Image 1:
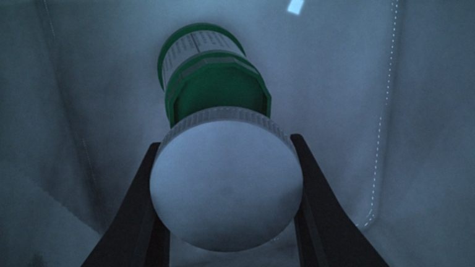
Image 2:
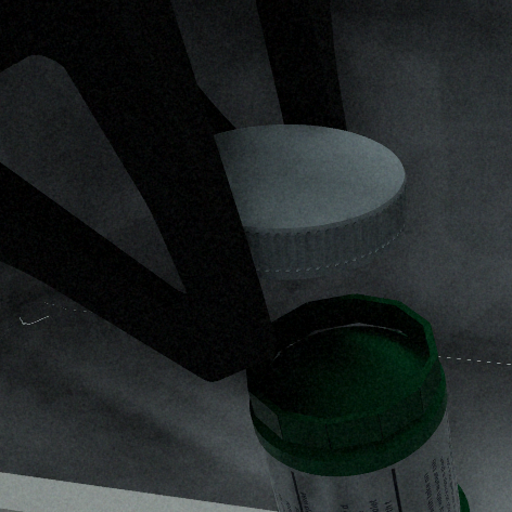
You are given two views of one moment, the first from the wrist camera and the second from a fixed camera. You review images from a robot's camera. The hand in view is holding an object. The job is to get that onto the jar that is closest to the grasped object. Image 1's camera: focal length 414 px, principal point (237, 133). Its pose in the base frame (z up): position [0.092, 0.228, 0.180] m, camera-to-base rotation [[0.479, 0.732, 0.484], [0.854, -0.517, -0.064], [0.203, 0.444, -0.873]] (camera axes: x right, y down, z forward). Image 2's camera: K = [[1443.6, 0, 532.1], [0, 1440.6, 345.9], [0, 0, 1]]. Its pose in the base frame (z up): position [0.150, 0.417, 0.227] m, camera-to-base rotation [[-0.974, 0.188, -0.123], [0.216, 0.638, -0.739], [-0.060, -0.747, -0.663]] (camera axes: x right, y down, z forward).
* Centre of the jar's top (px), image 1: (221, 112)
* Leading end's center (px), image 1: (227, 174)
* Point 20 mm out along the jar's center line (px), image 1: (233, 140)
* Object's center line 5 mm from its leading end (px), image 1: (226, 183)
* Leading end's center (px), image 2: (287, 220)
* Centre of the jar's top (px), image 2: (341, 355)
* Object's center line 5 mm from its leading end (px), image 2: (285, 194)
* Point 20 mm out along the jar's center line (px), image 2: (324, 269)
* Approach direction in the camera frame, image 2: [0.06, 0.75, 0.66]
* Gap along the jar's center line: 27.1 mm
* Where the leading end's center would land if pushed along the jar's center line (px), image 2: (312, 338)
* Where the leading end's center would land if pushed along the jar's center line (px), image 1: (212, 132)
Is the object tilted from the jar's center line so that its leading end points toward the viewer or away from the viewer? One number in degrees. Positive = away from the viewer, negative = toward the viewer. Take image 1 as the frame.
7
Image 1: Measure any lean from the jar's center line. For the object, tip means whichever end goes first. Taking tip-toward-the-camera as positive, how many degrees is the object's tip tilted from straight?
-7 degrees
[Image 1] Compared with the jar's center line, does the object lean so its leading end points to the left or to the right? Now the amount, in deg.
Right, 9 degrees
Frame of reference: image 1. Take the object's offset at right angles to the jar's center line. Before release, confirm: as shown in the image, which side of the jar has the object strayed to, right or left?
Left
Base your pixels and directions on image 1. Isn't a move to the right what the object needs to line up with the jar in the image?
Yes
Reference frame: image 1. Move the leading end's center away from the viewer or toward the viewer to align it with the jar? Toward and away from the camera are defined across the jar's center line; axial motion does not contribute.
Toward
